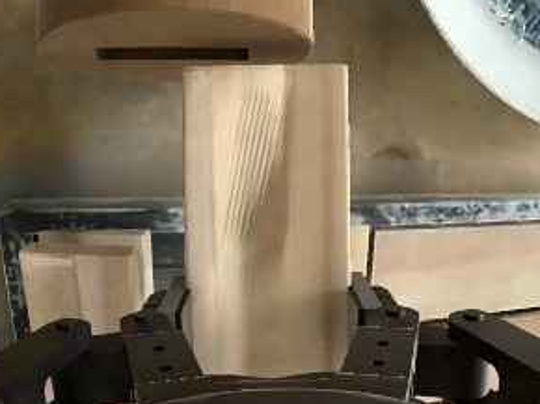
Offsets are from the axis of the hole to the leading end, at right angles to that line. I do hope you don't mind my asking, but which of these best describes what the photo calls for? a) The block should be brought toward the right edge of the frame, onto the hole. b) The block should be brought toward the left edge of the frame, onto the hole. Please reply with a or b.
b
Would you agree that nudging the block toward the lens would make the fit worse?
Yes
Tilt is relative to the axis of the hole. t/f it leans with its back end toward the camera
false
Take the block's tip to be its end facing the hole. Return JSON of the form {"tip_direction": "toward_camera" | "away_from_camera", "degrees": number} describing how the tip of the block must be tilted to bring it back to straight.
{"tip_direction": "away_from_camera", "degrees": 1.9}
